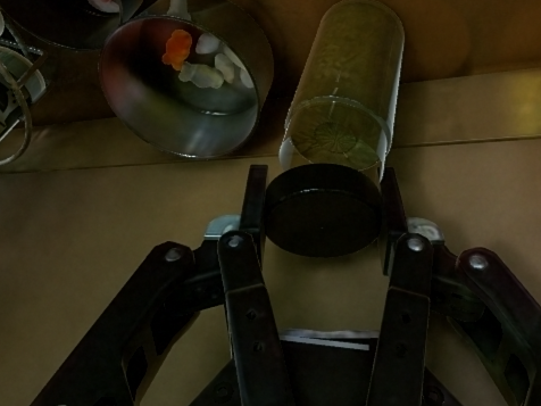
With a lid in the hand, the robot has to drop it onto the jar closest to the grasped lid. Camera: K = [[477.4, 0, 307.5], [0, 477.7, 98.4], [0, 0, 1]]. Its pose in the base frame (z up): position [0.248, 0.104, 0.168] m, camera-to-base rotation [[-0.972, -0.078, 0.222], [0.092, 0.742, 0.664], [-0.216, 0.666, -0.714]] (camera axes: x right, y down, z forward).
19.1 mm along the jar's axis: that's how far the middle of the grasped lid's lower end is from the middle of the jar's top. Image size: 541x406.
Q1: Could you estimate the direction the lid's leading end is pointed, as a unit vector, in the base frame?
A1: [0.21, 0.00, -0.98]
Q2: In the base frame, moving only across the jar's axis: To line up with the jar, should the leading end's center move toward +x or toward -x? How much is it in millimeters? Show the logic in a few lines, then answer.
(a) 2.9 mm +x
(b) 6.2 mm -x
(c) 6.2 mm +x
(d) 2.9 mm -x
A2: Move to the right ≈ -0.1 mm, along [-0.98, 0.21, 0.00]
Move away from the viewer ≈ -14.2 mm, along [0.21, 0.98, 0.00]
x: -0.1 × -0.98 + -14.2 × 0.21 = -2.9 mm
So: d
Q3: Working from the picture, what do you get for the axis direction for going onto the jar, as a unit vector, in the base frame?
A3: [0.00, 0.00, -1.00]
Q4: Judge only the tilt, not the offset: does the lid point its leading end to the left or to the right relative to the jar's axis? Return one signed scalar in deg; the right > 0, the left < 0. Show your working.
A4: Leading end at [322, 200]
10 mm back along its center line: [322, 222]
If it were straight, that would be at [316, 221]
The difference has a component of 5.4 px to the right
At about 2.68 px/mm, that's 5.4 / 2.68 = 2.0 mm
Its rear end leans asin(2.0 / 10) = 12° that way, so its leading end points to the left
So: -12
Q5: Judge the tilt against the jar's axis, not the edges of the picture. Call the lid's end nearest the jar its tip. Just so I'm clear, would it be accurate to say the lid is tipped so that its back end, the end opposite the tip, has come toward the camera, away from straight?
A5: Yes
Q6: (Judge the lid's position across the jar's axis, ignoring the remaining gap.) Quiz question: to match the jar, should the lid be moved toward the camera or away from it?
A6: Toward it
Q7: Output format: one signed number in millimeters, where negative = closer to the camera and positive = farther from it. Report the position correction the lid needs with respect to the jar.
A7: -14.2
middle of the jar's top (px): [335, 140]
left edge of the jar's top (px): [290, 129]
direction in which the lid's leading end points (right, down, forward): [0.01, -0.67, 0.74]
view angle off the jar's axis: 48 degrees
